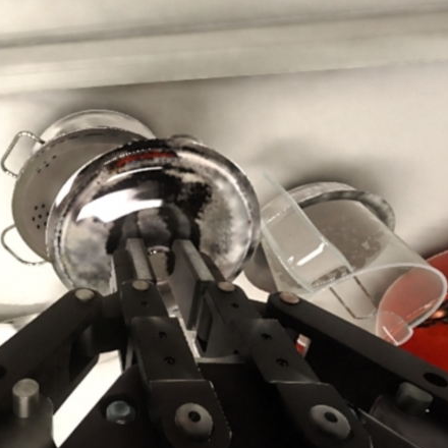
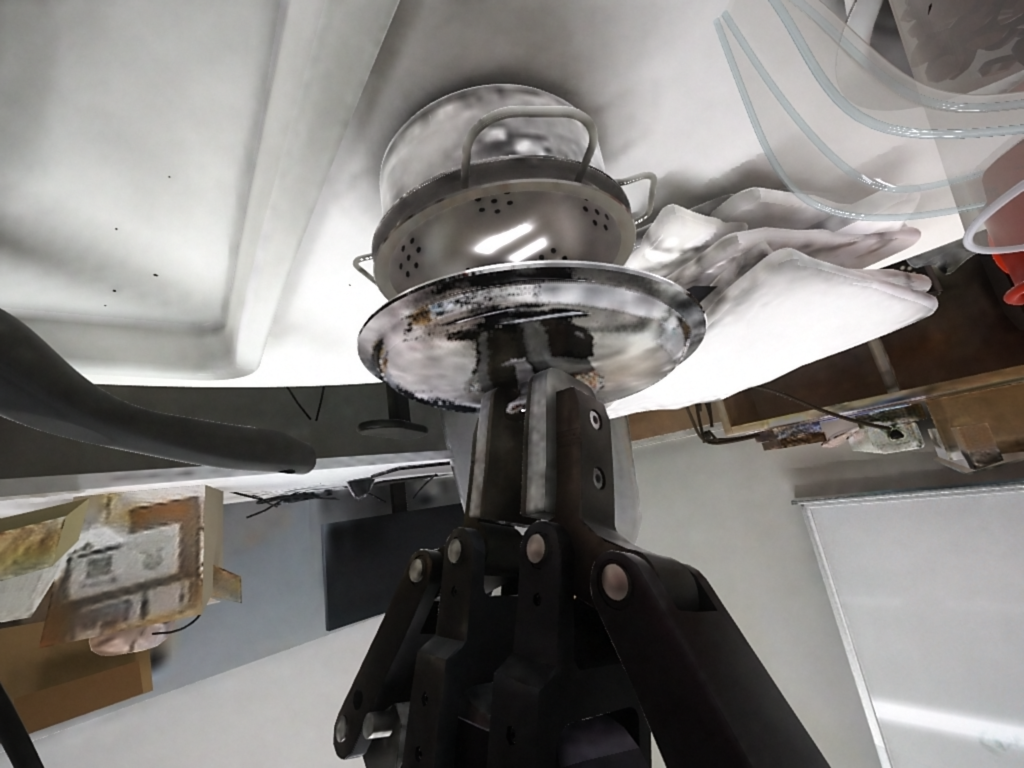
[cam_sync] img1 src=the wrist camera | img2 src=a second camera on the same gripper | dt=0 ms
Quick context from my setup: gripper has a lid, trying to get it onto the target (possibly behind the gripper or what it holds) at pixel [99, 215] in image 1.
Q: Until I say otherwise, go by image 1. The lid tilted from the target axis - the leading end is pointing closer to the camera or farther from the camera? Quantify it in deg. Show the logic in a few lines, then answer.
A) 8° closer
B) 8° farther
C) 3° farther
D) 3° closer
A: Leading end at [151, 241]
10 mm back along its center line: [154, 254]
If it were straight, that would be at [154, 256]
The difference has a component of 2.2 px closer to the camera
At about 1.6 px/mm, that's 2.2 / 1.6 = 1.4 mm
Its rear end leans asin(1.4 / 10) = 8° that way, so its leading end points farther from the camera
Final answer: B
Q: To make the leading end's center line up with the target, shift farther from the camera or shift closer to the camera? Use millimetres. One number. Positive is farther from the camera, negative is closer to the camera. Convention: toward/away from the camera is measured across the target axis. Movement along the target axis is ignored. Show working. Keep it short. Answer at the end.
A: Image 1: leading end at [151, 241], target at [99, 215]
Image 2: leading end at [529, 357], target at [506, 273]
Let g be the gap along the axis, d the offset away from image 1's camera, and s the offset to the right in image 1
s ≈ 25.2 mm
In image 1 it looks 13.6 mm out along the axis: 0.62 g + 0.78 d - 0.07 s = 13.6
In image 2 it looks 25.2 mm out along the axis: 0.88 g + 0.29 d - 0.38 s = 25.2
Solving: g = 44.7 mm, d = -15.9 mm
Final answer: +15.9
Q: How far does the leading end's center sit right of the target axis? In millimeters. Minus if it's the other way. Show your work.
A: Leading end at [151, 241], target at [99, 215]
Gap along the axis ≈ 44.9 mm
Pushed straight on, it lands at [140, 186]
Its miss has a component of 44.9 px right
Scale that way ≈ 1.79 px/mm
Offset = 44.9 / 1.79 = 25.1 mm
Final answer: +25.1
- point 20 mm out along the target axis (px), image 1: [100, 238]
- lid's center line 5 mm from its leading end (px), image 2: [530, 373]
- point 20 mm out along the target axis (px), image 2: [515, 320]
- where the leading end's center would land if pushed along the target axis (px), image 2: [506, 227]
